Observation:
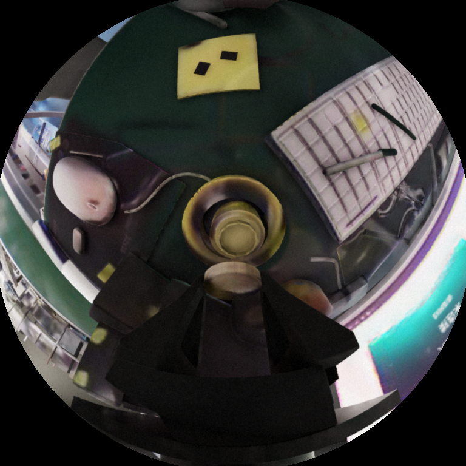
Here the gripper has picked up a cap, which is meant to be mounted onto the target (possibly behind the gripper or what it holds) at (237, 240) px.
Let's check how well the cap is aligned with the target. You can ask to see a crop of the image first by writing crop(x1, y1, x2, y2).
crop(180, 190, 310, 320)
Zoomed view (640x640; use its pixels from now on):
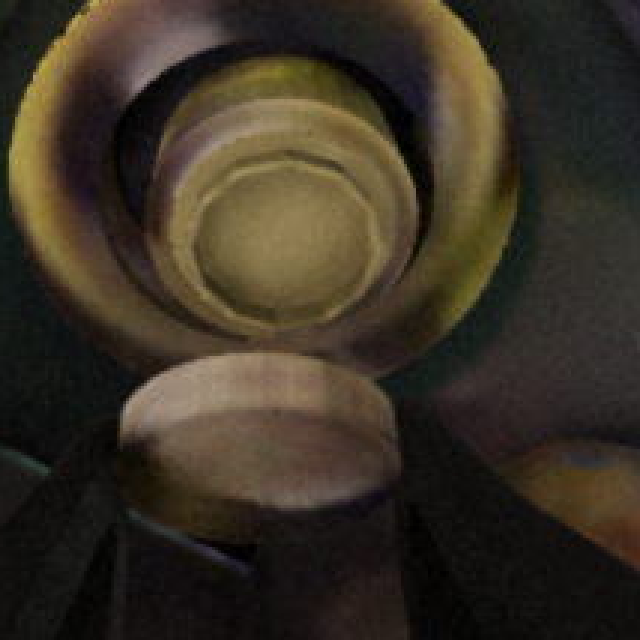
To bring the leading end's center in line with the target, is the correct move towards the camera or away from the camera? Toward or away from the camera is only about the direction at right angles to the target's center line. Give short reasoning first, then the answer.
Leading end at (257, 435), target at (284, 250)
Gap along the axis ≈ 34.8 mm
Pushed straight on, it lands at (255, 302)
Its miss has a component of 50.8 px away from the camera
Scale that way ≈ 4.81 px/mm
Offset = 50.8 / 4.81 = 10.6 mm
Final answer: towards
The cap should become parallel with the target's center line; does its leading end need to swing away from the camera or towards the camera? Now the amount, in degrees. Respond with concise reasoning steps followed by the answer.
If it were straight, the cap would be seen about 43° from end-on
It's seen about 58° from end-on
Its tail end leans 58 - 43 = 15° away from the camera, so its leading end points towards the camera
Final answer: 15° away
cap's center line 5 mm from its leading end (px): (258, 465)
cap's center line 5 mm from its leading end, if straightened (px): (257, 459)
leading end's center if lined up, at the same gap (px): (294, 377)
